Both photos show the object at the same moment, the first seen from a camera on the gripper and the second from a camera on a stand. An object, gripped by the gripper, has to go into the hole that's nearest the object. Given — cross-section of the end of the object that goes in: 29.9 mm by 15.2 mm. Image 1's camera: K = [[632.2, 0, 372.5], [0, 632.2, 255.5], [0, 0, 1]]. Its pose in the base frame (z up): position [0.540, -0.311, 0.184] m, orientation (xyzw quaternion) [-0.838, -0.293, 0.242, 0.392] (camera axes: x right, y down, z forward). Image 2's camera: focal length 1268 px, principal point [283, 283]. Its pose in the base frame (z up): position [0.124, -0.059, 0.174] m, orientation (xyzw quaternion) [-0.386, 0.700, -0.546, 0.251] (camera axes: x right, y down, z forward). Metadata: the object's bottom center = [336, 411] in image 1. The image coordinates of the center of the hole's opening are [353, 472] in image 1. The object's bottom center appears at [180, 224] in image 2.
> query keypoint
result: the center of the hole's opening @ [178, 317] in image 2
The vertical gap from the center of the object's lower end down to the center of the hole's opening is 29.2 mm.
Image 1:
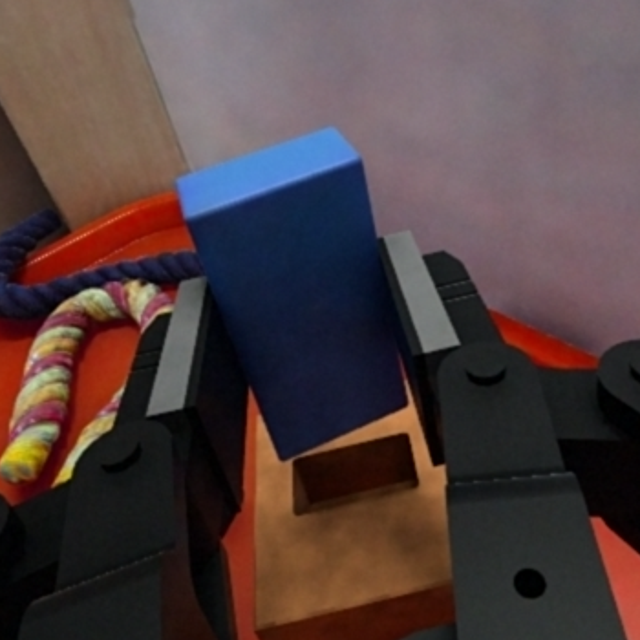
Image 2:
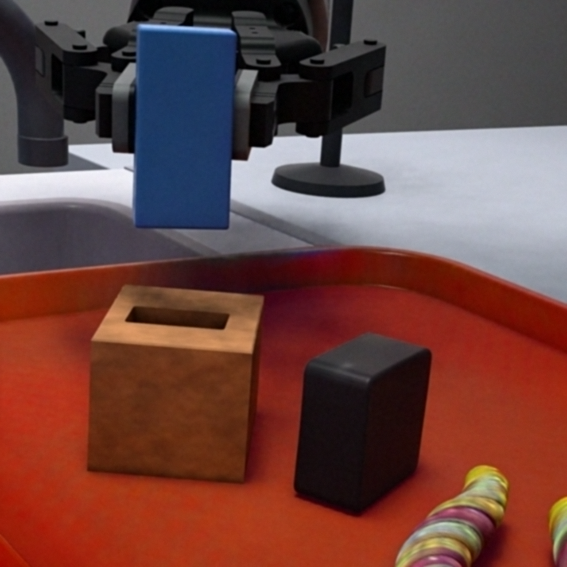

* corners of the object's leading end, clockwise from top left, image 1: [264, 415], [384, 363], [412, 407], [281, 465]
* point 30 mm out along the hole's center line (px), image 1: [327, 392]
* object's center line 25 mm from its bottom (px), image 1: [310, 327]
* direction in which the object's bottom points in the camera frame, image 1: [0.17, 0.80, 0.57]
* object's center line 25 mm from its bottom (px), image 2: [183, 145]
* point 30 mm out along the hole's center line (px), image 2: [182, 226]
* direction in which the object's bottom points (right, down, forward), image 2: [-0.07, 0.96, 0.28]
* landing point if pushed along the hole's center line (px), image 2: [176, 312]
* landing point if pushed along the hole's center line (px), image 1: [361, 489]
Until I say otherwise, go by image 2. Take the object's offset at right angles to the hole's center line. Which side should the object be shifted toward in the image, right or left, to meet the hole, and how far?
Right, 0.8 mm
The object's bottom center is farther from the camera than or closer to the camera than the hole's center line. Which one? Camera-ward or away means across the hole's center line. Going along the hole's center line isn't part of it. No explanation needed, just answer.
farther
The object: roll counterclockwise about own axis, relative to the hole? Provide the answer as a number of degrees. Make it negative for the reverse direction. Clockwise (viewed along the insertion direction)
14
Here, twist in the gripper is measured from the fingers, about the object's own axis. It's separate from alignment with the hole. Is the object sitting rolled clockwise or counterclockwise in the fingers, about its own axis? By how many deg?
13 degrees counterclockwise
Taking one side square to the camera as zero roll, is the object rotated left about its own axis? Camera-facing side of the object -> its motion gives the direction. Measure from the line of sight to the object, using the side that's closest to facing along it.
no
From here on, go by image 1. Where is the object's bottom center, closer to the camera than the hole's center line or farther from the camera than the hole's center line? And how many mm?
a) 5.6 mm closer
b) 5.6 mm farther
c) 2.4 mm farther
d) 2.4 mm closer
a
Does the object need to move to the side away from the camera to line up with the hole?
Yes
